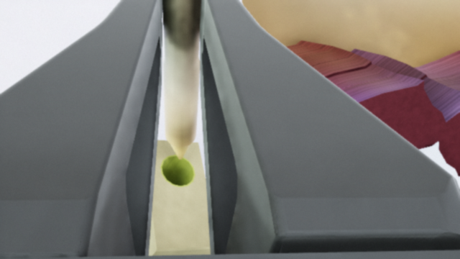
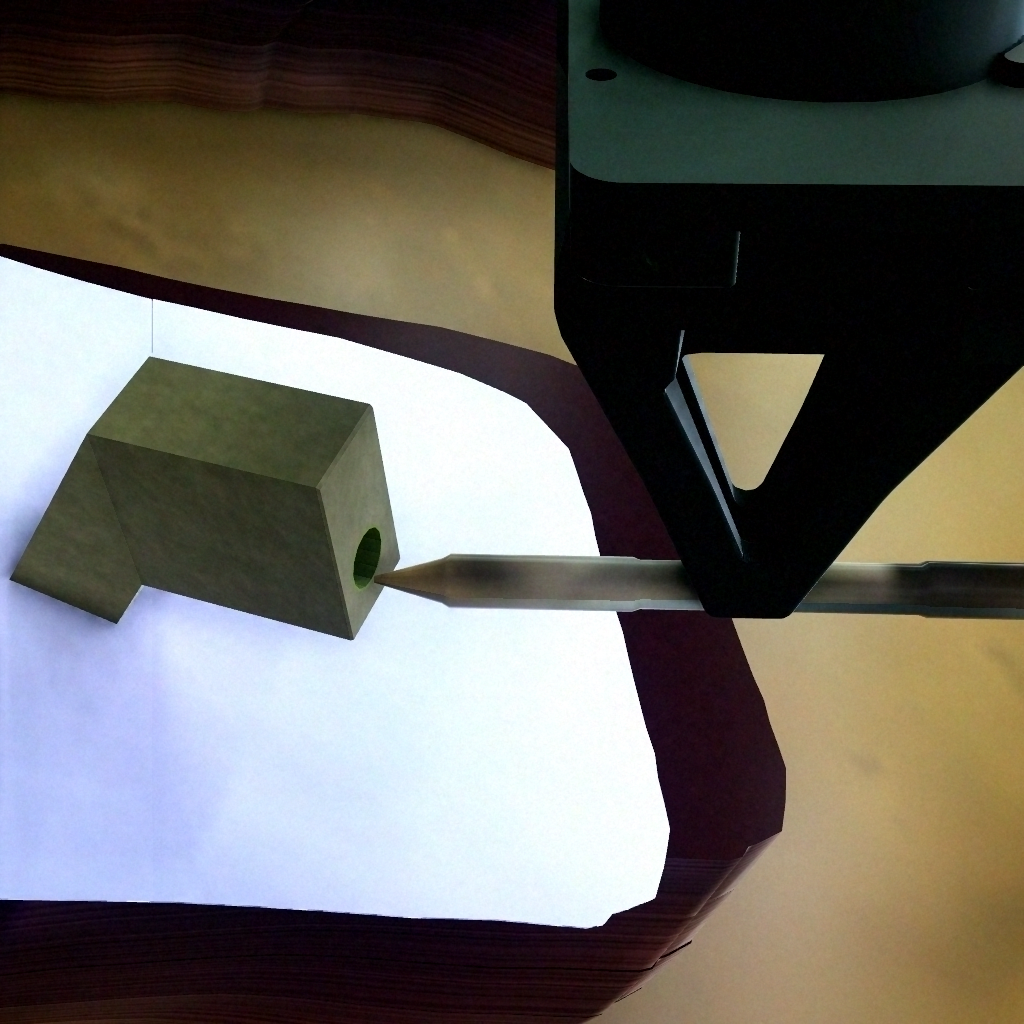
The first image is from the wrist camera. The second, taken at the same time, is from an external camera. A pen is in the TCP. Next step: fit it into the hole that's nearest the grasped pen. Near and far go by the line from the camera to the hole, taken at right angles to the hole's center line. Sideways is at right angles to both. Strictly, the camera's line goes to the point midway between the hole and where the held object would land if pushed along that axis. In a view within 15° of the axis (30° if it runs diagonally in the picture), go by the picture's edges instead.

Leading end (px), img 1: (180, 158)
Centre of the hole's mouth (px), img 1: (178, 170)
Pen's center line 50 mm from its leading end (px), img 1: (181, 46)
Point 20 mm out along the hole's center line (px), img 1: (201, 137)
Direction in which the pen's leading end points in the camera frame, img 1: [-0.09, 0.59, 0.80]
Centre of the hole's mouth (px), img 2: (367, 558)
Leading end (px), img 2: (374, 579)
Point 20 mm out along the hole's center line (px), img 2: (473, 584)
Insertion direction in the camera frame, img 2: [-0.93, -0.22, 0.30]
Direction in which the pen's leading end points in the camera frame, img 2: [-1.00, -0.02, 0.01]
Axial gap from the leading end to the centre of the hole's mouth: 1.2 mm
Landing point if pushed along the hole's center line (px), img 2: (368, 577)
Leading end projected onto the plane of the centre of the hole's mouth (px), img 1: (179, 159)

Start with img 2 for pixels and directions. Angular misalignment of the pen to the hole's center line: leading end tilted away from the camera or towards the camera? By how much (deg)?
Towards, 16°

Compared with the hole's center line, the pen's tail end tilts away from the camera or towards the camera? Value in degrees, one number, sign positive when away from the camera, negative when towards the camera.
16

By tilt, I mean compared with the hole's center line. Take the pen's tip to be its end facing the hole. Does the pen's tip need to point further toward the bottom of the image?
No

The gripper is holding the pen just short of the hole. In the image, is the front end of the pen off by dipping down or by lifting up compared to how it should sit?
down

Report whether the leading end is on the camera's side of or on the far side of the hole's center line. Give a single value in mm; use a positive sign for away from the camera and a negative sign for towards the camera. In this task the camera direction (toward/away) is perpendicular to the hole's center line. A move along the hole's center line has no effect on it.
2.6

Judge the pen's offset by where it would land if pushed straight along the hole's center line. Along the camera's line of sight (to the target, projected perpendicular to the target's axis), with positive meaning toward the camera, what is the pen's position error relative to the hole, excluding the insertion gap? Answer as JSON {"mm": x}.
{"mm": -2.6}

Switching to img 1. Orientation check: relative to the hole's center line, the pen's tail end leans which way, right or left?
Left

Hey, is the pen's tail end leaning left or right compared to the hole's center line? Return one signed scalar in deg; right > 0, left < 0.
-18
